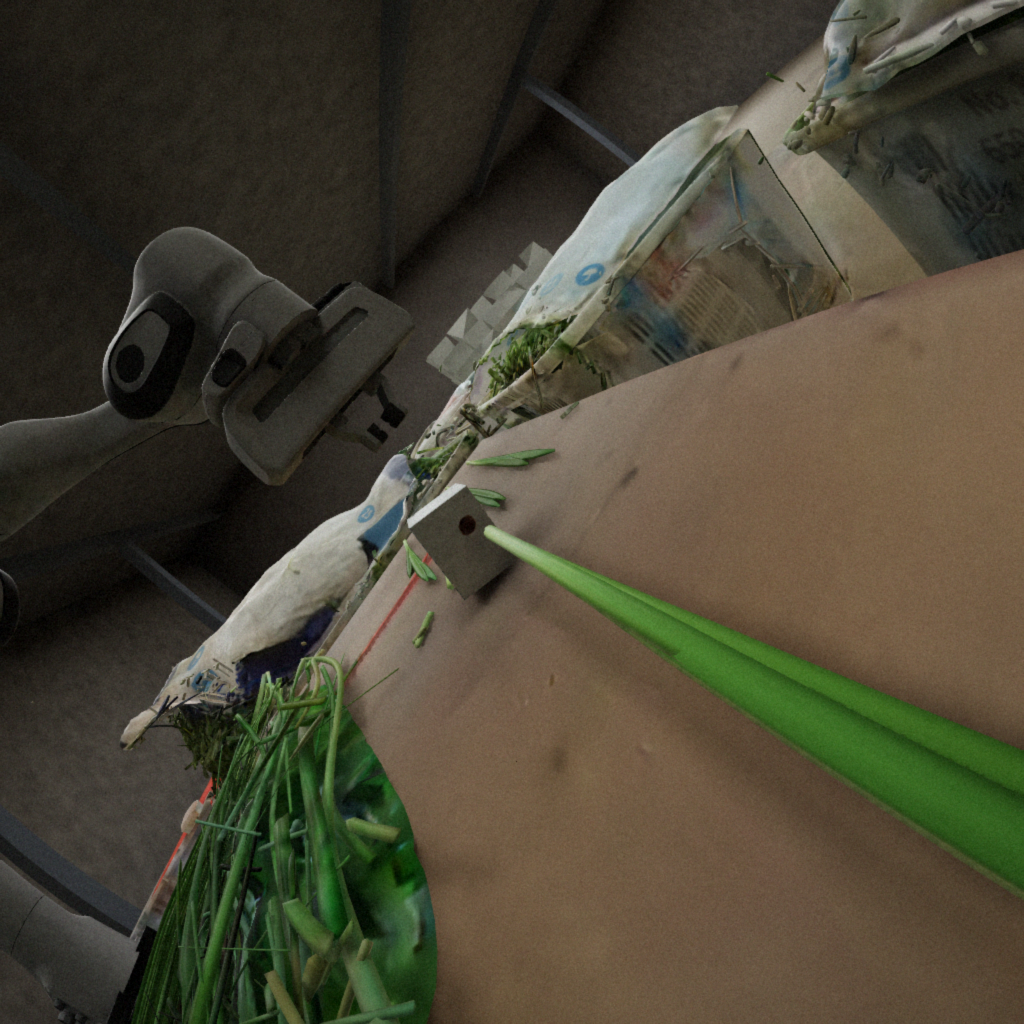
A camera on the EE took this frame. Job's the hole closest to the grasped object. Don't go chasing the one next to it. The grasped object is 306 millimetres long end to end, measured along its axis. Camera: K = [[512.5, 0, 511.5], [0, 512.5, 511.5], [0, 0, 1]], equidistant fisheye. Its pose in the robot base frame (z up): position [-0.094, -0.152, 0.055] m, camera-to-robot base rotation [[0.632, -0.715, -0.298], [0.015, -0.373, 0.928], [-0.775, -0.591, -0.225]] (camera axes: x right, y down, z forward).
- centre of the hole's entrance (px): (467, 525)
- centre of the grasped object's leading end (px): (489, 531)
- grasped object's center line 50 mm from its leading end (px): (529, 554)
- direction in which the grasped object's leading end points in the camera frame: [-0.24, -0.08, 0.97]
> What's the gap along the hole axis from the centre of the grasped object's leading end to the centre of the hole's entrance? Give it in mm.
Unclear when looking along the axis: about 1 to 21 mm. A look from the side would settle it.
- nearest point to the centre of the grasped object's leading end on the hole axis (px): (472, 529)
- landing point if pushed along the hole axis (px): (482, 527)
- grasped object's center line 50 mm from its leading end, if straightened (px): (525, 554)
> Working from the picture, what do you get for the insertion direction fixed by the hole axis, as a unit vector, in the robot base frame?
[-0.38, 0.93, 0.00]
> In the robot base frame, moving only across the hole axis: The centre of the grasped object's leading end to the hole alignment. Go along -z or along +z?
+z
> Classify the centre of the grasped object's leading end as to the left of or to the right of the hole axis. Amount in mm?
right, 5.6 mm
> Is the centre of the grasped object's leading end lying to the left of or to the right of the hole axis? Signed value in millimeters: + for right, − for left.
5.6
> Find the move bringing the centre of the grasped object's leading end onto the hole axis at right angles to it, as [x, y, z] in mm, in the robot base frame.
[-2.5, -1.0, 5.0]
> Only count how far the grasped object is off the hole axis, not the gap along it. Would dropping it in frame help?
No
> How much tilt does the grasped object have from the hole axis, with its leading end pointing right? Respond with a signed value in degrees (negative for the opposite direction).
-1
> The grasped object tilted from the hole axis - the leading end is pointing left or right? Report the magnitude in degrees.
left, 1°
